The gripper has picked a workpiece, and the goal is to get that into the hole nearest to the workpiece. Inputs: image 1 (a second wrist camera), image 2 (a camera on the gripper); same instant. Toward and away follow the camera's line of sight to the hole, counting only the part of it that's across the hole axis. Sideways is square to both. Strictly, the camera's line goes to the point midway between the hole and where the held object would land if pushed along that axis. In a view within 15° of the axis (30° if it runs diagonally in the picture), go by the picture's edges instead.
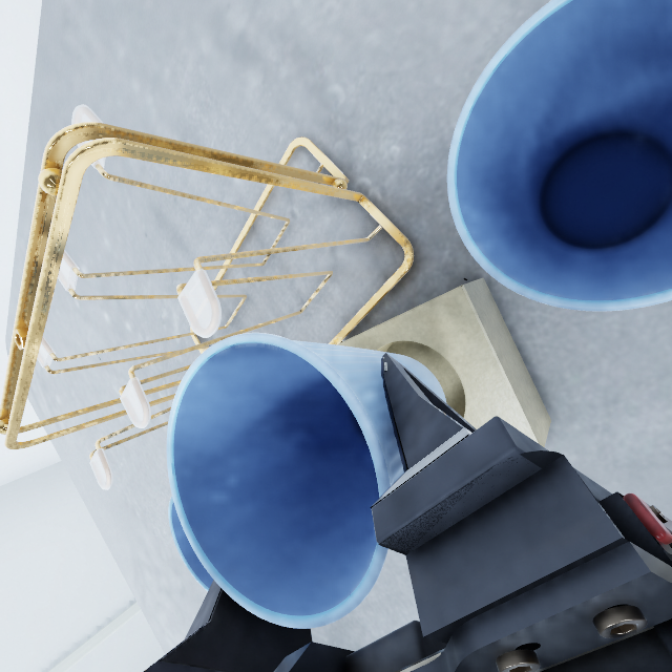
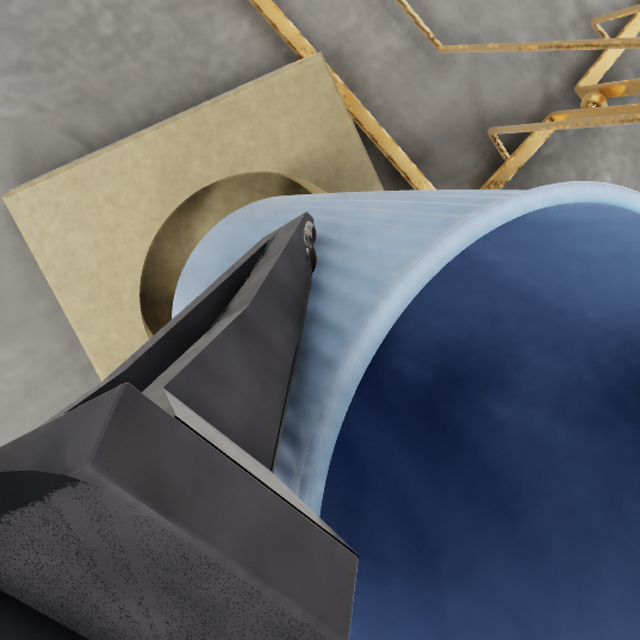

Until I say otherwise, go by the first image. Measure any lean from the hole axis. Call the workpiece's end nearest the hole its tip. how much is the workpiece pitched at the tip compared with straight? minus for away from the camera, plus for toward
-9°
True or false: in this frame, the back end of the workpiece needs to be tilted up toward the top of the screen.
False
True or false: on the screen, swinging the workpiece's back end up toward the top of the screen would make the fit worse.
True
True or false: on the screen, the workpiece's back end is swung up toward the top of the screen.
True
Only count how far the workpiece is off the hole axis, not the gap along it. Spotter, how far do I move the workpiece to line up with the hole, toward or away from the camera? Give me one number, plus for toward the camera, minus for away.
-2 mm
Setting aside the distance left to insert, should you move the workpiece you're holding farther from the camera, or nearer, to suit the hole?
Farther
